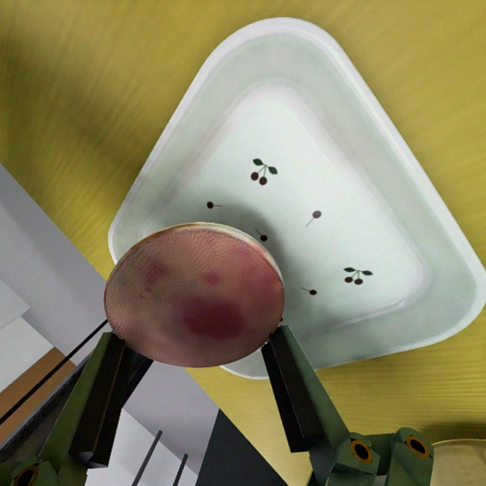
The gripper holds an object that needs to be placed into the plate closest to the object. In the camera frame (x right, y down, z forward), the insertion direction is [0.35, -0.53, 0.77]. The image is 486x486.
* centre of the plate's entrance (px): (247, 278)
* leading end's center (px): (199, 308)
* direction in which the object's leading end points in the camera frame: [-0.07, -0.53, 0.85]
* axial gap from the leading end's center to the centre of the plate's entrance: 24.6 mm
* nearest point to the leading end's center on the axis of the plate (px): (235, 307)
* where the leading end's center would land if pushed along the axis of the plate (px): (215, 281)
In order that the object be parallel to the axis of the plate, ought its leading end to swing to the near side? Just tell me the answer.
yes
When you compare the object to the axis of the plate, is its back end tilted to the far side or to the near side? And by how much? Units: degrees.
near side, 11°
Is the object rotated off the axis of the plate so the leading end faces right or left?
left
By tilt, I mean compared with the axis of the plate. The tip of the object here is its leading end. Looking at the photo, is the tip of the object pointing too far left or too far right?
It's pointing too far left.
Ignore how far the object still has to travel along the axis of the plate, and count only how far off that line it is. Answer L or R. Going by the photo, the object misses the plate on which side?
L
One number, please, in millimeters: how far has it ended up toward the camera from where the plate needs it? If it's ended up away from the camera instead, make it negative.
-12.1 mm
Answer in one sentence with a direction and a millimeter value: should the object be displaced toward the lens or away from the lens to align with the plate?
It should be displaced 12.1 mm toward the lens.
